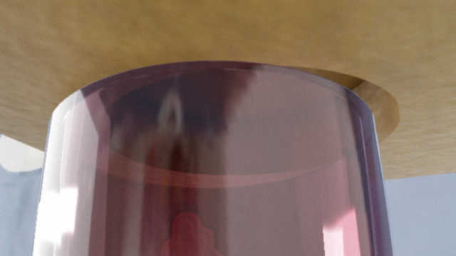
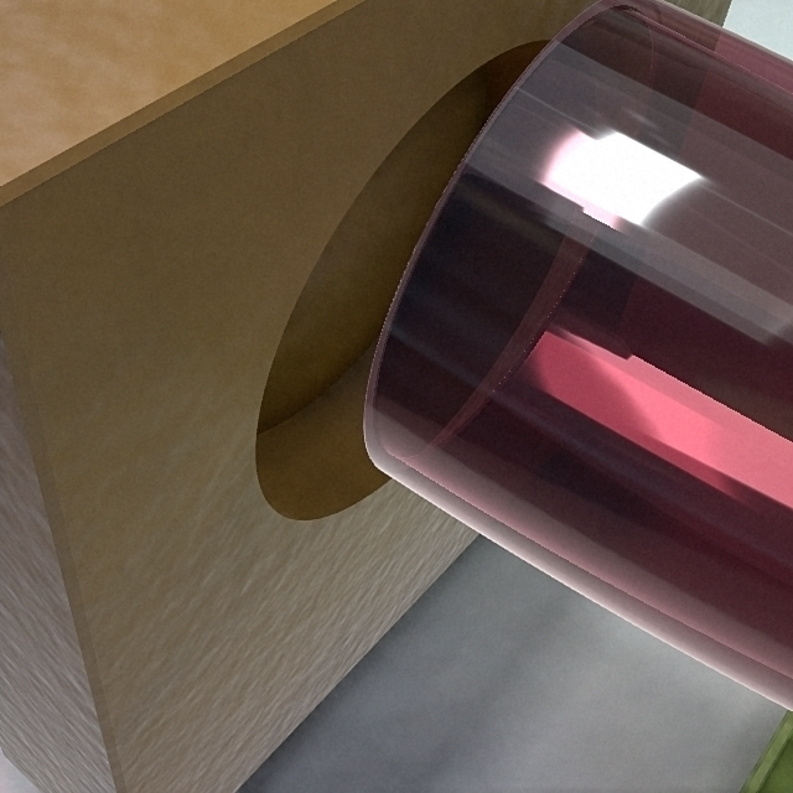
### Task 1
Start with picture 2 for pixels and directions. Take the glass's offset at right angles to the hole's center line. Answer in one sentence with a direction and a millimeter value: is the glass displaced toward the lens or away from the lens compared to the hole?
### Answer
It is displaced 3.8 mm away from the lens.
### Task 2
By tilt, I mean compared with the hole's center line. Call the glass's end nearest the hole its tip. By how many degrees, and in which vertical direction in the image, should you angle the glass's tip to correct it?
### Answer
1.8° up
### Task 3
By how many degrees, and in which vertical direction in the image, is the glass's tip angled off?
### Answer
1.8° down
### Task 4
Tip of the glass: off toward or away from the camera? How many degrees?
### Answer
Toward, 2.7°
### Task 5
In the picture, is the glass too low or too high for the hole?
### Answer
It's too high in the picture.
